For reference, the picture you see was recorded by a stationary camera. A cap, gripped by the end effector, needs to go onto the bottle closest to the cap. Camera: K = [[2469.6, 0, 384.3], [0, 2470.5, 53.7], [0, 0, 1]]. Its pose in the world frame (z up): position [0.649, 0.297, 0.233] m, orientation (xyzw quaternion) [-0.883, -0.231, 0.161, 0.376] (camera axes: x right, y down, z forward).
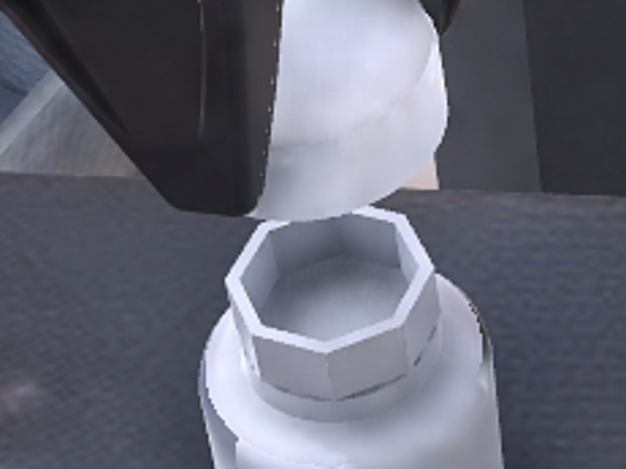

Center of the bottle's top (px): [328, 273]
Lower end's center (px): [313, 133]
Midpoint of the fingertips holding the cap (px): [326, 111]
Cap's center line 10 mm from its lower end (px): [296, 58]
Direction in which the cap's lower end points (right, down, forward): [0.14, 0.74, 0.66]
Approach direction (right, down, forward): [0.11, 0.74, 0.67]
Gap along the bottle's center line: 21 mm
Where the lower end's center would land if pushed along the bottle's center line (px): [339, 280]
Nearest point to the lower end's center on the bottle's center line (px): [301, 126]
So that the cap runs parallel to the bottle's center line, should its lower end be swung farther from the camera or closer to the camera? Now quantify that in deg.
1° farther
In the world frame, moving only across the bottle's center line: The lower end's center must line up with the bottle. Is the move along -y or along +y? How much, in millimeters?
0 mm
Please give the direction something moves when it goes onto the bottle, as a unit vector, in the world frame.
[0.00, 0.00, -1.00]
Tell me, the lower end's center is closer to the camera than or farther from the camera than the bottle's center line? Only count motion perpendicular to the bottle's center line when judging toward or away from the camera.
Closer
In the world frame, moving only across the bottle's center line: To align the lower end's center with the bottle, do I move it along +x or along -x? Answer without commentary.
-x
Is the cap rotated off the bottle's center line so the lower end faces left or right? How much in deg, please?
1° right
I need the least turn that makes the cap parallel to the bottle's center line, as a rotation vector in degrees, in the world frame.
[0, 2, 0]
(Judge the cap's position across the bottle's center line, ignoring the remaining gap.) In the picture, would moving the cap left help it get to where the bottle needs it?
Yes
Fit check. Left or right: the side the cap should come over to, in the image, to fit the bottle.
Left
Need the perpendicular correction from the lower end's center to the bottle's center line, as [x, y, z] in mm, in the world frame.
[-1.6, 0.3, 0.0]
